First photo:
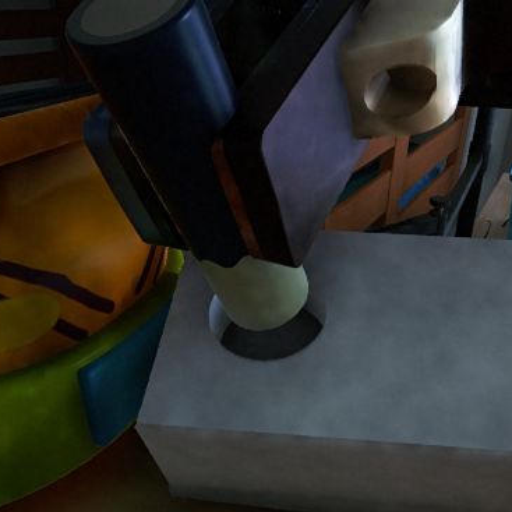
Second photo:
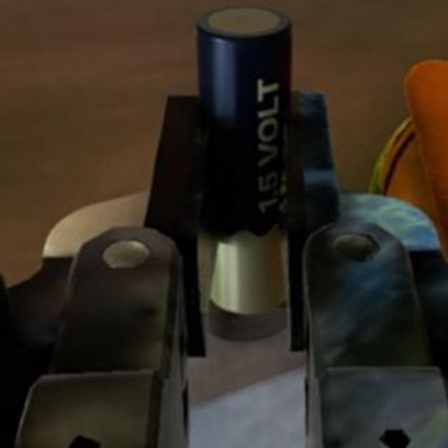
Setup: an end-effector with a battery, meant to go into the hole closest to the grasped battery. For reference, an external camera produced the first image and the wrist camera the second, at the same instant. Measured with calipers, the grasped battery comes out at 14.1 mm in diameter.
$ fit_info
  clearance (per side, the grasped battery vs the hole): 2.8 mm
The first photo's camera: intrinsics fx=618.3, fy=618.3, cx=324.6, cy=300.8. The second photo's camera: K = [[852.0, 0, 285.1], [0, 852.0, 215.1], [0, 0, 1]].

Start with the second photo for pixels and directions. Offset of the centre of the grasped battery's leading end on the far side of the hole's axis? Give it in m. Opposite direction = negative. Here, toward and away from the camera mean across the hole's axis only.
-0.001
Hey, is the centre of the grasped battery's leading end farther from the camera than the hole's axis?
No
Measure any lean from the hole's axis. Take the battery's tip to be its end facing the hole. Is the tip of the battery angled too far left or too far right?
Too far left
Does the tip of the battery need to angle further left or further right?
Further right
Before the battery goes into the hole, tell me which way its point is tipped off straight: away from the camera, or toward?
Toward
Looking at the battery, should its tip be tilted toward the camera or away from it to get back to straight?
away
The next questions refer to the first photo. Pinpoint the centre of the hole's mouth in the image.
[267, 310]
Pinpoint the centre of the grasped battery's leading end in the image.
[269, 299]
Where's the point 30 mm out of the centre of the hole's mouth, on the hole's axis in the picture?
[245, 172]
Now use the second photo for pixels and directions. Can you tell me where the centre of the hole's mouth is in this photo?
[251, 301]
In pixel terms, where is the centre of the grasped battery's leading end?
[248, 295]
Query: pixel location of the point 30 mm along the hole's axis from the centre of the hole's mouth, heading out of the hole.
[217, 164]
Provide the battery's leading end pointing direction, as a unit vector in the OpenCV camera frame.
[-0.01, 0.84, 0.55]
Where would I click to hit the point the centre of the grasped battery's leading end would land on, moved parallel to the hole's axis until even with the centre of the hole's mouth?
[251, 304]
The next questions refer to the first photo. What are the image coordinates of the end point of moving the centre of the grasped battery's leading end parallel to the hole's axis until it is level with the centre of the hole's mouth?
[270, 307]
